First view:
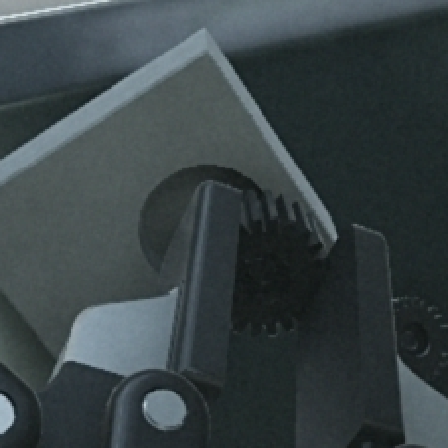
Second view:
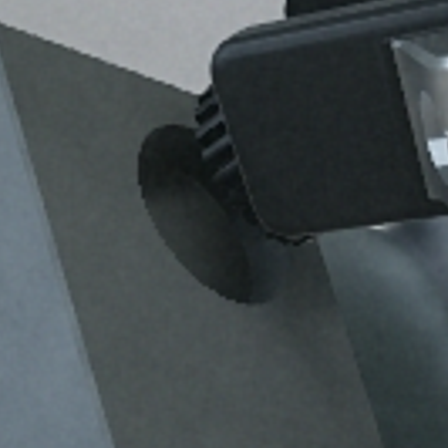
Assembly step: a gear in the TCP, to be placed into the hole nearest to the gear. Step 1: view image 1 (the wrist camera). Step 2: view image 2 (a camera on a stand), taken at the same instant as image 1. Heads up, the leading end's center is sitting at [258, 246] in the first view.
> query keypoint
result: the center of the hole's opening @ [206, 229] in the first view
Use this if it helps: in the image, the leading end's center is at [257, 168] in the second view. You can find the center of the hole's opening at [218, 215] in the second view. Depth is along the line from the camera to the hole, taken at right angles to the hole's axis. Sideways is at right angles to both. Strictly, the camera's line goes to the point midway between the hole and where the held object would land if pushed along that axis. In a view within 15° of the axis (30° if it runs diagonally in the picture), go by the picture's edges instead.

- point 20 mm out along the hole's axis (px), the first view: [208, 280]
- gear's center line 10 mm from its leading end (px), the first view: [263, 274]
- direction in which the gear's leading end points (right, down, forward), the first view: [-0.08, -0.30, 0.95]
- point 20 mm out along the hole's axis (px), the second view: [336, 129]
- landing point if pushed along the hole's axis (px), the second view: [242, 179]
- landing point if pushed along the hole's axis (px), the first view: [256, 240]
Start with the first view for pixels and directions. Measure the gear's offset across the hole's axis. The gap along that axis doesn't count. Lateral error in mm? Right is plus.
8.6 mm
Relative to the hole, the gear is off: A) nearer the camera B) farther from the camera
B
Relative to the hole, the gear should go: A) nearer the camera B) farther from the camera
A
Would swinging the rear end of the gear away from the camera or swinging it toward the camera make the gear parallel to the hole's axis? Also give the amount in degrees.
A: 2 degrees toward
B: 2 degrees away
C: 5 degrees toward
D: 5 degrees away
A
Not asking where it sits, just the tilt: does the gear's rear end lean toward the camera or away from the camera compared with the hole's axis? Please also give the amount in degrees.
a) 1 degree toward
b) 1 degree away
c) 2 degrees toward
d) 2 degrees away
d
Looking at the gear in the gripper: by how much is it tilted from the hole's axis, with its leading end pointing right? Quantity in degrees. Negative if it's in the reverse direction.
-1
